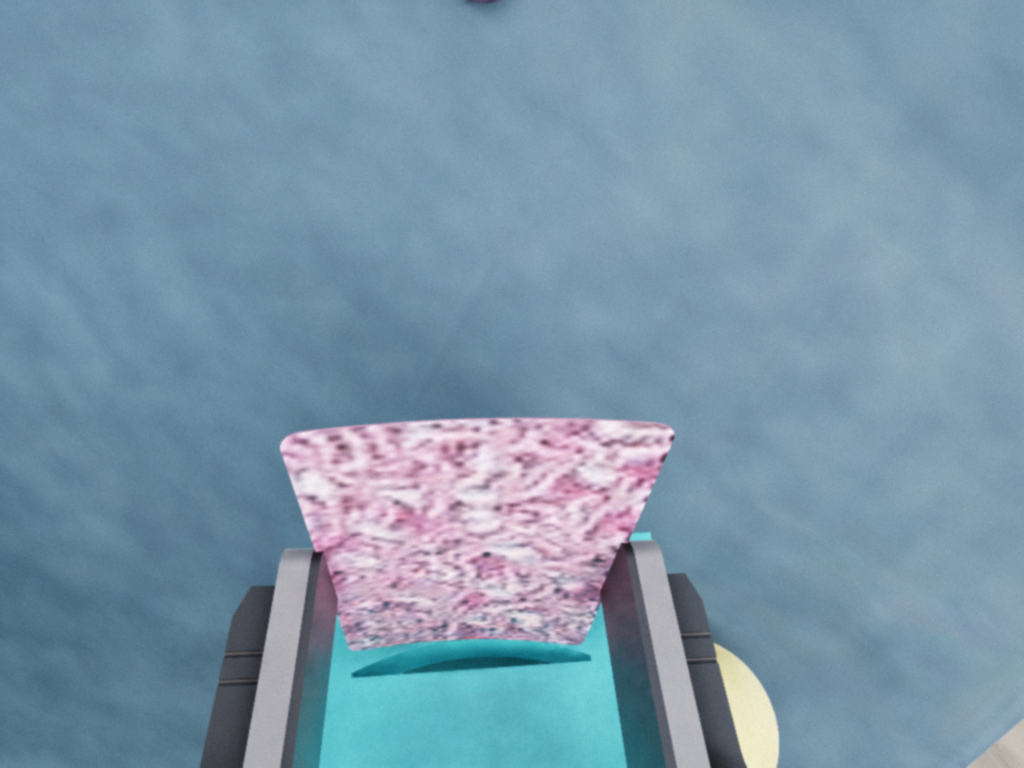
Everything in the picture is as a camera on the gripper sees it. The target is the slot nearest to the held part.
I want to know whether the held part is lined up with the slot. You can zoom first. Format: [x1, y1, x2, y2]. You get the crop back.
[230, 358, 640, 768]
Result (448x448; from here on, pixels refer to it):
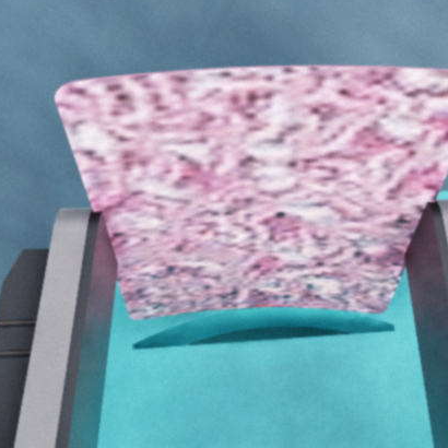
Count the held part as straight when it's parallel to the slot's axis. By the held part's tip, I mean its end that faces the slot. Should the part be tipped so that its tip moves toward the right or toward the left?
Its tip should move toward the right.
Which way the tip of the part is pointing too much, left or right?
It points too much to the left.
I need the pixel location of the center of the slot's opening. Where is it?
(263, 323)
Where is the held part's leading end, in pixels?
(260, 312)
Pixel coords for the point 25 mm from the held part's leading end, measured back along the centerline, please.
(263, 265)
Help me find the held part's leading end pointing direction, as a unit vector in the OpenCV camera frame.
[-0.08, 0.67, 0.74]
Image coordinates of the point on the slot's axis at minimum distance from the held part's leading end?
(260, 310)
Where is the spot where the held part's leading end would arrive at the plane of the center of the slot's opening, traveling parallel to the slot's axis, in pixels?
(263, 325)
